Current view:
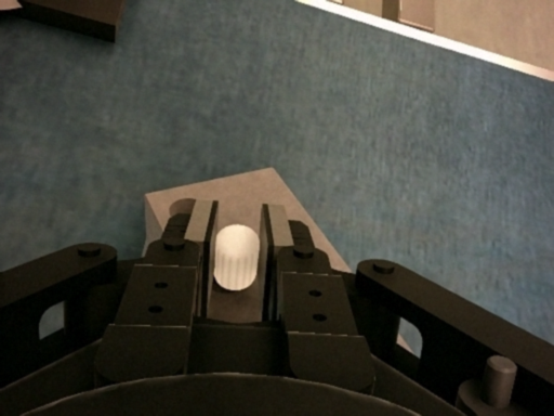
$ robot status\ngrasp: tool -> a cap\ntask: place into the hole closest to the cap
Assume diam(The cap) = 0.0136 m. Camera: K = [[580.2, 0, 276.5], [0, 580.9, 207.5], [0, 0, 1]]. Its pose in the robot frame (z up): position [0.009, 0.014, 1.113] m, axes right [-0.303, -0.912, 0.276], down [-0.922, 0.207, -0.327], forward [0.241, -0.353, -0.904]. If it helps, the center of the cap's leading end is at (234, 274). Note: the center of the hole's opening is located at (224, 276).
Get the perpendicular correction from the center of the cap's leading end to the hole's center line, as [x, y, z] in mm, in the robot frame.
[4.4, 1.3, -2.6]

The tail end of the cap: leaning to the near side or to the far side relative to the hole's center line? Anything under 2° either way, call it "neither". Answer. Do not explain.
Near side

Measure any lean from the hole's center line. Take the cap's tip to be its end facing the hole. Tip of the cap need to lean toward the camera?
Yes

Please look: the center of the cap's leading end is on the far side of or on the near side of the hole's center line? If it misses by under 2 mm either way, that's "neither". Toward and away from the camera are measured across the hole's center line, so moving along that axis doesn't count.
Near side

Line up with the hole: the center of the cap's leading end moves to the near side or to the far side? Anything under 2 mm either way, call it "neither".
Far side

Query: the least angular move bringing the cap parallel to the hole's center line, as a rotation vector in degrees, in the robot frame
[3, 6, -1]

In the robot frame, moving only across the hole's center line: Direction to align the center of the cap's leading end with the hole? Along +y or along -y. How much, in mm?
1.3 mm +y

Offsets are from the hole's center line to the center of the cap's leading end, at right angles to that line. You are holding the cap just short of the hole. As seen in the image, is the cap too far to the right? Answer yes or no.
Yes

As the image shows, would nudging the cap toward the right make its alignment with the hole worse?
Yes

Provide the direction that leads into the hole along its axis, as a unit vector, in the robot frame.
[-0.51, 0.03, -0.86]
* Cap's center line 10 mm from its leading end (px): (236, 256)
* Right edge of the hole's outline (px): (246, 278)
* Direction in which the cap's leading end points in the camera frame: [-0.10, 0.67, 0.73]
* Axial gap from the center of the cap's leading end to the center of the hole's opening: 5.8 mm
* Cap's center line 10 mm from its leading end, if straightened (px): (236, 253)
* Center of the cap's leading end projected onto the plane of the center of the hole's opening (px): (233, 286)
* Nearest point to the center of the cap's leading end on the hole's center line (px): (225, 264)
